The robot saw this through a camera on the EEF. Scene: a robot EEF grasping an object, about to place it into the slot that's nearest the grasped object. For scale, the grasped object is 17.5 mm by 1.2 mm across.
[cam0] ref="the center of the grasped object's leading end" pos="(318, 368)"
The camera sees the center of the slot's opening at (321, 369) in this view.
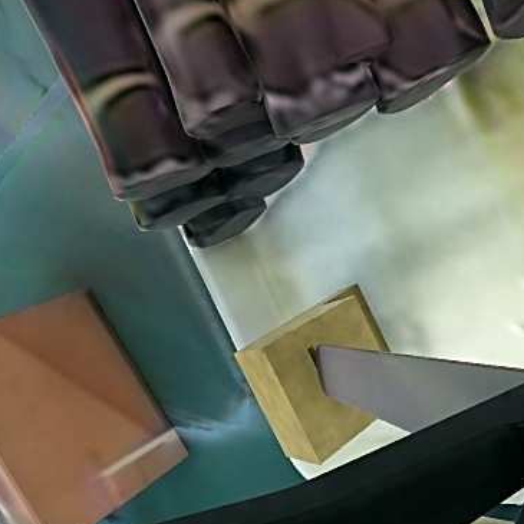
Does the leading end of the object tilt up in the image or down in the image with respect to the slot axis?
Up
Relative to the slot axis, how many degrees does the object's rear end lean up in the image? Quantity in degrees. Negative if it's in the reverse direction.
-5.8
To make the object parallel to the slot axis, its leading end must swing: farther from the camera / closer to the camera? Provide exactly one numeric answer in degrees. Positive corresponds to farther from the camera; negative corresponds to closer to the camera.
-10.4
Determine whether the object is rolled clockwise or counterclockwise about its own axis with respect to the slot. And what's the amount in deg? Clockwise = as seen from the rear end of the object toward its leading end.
Clockwise, 16.6°
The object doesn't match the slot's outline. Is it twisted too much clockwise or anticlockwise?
clockwise
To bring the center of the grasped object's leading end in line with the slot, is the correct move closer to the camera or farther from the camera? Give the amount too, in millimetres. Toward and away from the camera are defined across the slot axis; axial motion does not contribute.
Farther, 5.1 mm
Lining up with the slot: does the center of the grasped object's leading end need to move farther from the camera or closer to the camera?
Farther
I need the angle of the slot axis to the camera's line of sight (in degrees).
26.4°
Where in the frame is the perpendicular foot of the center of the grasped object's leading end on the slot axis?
(331, 369)
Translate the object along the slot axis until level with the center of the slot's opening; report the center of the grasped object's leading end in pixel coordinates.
(308, 369)
